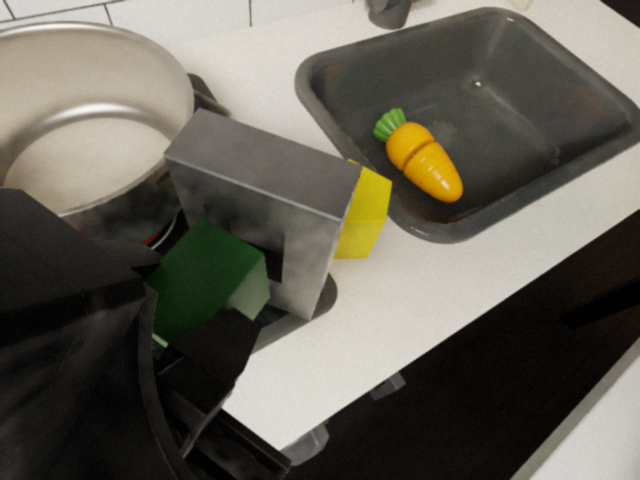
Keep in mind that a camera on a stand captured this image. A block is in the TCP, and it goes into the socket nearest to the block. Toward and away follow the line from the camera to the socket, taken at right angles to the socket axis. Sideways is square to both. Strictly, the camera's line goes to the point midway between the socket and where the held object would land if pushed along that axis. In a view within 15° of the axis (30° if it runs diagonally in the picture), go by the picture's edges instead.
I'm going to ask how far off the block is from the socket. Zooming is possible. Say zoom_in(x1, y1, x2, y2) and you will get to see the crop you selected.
zoom_in(90, 140, 350, 400)
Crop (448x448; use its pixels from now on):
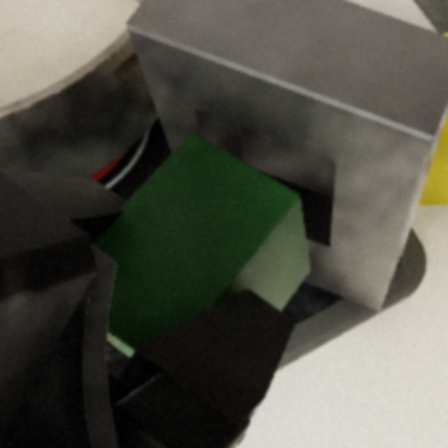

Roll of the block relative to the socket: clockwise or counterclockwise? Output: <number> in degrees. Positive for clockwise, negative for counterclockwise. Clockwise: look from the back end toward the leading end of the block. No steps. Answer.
-3.1

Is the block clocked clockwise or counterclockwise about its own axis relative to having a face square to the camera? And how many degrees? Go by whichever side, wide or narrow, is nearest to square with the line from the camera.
counterclockwise, 22.0 degrees

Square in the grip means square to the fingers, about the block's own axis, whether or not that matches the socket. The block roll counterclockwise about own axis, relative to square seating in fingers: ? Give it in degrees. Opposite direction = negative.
7.0

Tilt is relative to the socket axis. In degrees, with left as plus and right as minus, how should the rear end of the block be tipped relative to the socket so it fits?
-10.7°

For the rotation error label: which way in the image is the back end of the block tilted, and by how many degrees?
Left, 10.7°

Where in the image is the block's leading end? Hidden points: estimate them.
(257, 207)

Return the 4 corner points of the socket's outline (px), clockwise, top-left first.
(194, 108), (336, 161), (329, 247), (220, 205)

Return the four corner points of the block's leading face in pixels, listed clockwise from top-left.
(192, 130), (300, 194), (311, 269), (225, 216)

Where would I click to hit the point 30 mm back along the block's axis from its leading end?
(163, 322)

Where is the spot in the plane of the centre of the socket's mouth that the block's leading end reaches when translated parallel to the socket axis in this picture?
(268, 186)

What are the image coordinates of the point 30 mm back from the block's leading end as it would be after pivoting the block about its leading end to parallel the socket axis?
(189, 335)
